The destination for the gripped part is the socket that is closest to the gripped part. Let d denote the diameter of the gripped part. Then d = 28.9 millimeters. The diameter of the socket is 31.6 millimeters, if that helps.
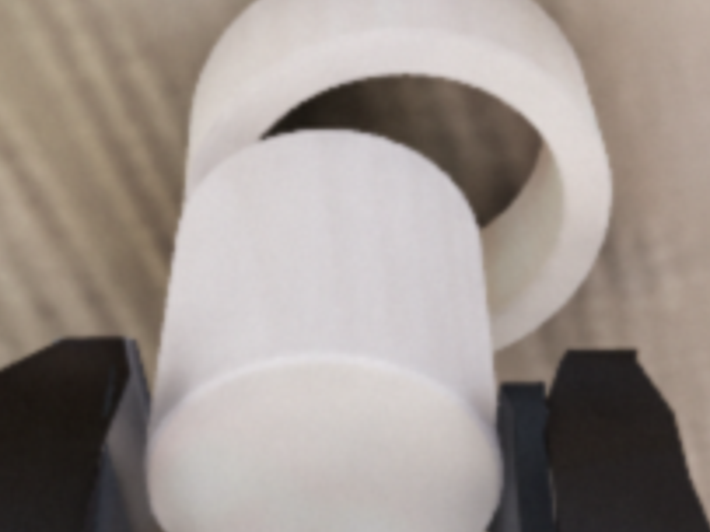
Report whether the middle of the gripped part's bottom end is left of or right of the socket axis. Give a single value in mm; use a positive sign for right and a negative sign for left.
-6.9

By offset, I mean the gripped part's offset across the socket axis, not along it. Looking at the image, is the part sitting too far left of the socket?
Yes

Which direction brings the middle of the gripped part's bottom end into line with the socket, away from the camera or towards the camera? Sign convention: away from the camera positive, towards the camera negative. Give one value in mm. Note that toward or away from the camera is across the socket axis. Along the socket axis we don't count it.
-1.9

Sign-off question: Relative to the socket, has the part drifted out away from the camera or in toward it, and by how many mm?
Out away from the camera, 1.9 mm

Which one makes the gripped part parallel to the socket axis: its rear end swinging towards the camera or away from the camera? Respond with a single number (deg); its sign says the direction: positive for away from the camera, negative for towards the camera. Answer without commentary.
0
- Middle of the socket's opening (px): [399, 221]
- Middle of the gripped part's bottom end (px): [329, 255]
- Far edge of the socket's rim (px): [405, 346]
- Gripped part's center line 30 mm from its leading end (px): [324, 489]
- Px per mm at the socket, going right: 10.4
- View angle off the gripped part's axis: 38°
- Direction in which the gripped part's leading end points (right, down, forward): [-0.03, -0.67, 0.74]
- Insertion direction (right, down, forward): [-0.07, -0.67, 0.74]
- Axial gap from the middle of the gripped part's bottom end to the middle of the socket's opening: 2.1 mm
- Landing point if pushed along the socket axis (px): [328, 241]
